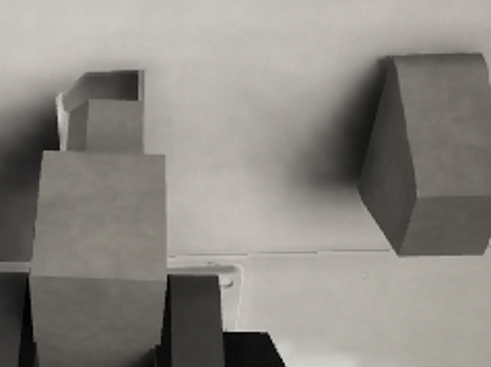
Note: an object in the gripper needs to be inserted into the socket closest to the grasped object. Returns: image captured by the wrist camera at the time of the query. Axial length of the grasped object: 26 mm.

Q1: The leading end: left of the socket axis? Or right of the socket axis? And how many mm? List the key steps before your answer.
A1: Leading end at (105, 152), socket at (101, 132)
Gap along the axis ≈ 5.8 mm
Pushed straight in, it lands at (104, 118)
Its miss has a component of 3.8 px right
Scale that way ≈ 8.33 px/mm
Offset = 3.8 / 8.33 = 0.5 mm
Answer: Right, 0.5 mm
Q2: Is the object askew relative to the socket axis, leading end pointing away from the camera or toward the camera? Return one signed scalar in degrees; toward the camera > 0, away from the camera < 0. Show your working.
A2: Leading end at (105, 152)
20 mm back along its center line: (98, 293)
If it were straight, that would be at (109, 289)
The difference has a component of 3.9 px away from the camera
At about 6.03 px/mm, that's 3.9 / 6.03 = 0.6 mm
Its back end leans asin(0.6 / 20) = 2° that way, so its leading end points toward the camera
Answer: 2
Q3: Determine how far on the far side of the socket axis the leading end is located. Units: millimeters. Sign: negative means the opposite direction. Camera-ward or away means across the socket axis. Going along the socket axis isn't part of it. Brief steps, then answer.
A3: Leading end at (105, 152), socket at (101, 132)
Gap along the axis ≈ 5.8 mm
Pushed straight in, it lands at (104, 118)
Its miss has a component of 13.6 px toward the camera
Scale that way ≈ 6.15 px/mm
Offset = 13.6 / 6.15 = 2.2 mm
Answer: -2.2
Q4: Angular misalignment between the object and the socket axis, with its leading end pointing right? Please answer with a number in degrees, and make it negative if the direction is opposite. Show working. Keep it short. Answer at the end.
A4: Leading end at (105, 152)
20 mm back along its center line: (98, 293)
If it were straight, that would be at (109, 289)
The difference has a component of 11.1 px left
At about 9.85 px/mm, that's 11.1 / 9.85 = 1.1 mm
Its back end leans asin(1.1 / 20) = 3° that way, so its leading end points right
Answer: 3
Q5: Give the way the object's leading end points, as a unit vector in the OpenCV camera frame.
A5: [0.06, -0.76, 0.65]
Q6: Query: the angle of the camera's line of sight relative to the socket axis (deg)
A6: 43°
